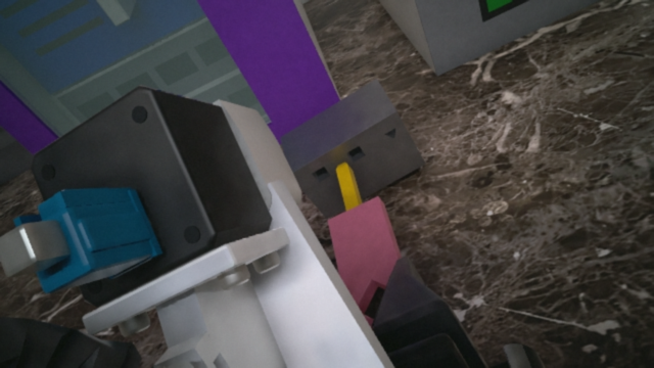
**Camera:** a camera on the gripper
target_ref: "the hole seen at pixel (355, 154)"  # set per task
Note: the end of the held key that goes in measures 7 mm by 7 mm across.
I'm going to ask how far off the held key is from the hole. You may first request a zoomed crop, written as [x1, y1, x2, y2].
[290, 120, 400, 230]
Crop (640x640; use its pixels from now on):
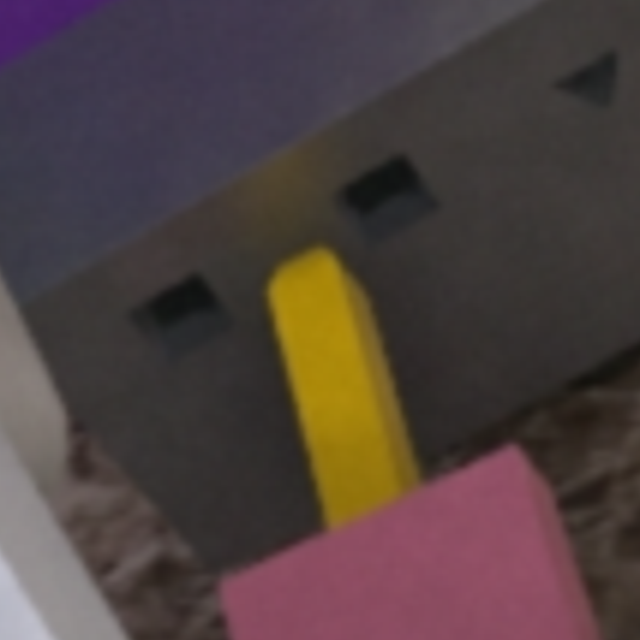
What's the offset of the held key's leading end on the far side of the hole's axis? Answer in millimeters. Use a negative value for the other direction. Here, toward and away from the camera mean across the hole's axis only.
1.2
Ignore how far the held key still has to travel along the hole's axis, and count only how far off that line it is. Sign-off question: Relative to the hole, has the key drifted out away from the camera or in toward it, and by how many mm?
Out away from the camera, 1.2 mm
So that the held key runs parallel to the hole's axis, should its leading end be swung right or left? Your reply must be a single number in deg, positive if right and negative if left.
-4
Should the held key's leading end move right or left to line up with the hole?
right
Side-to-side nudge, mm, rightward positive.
8.5 mm
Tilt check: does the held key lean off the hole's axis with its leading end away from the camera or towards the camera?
towards
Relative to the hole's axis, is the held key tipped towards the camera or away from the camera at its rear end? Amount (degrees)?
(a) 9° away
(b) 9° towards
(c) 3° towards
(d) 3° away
a
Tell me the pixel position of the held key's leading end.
[310, 269]
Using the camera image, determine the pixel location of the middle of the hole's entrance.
[384, 202]
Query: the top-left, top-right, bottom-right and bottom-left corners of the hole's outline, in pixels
[328, 195], [402, 152], [440, 208], [367, 250]
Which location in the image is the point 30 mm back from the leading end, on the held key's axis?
[380, 525]
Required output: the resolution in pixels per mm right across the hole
11.0
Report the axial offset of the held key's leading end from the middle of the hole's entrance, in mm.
3.7 mm
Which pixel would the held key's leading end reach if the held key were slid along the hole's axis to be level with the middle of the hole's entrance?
[301, 246]
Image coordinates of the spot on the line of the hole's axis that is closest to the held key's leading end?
[394, 225]
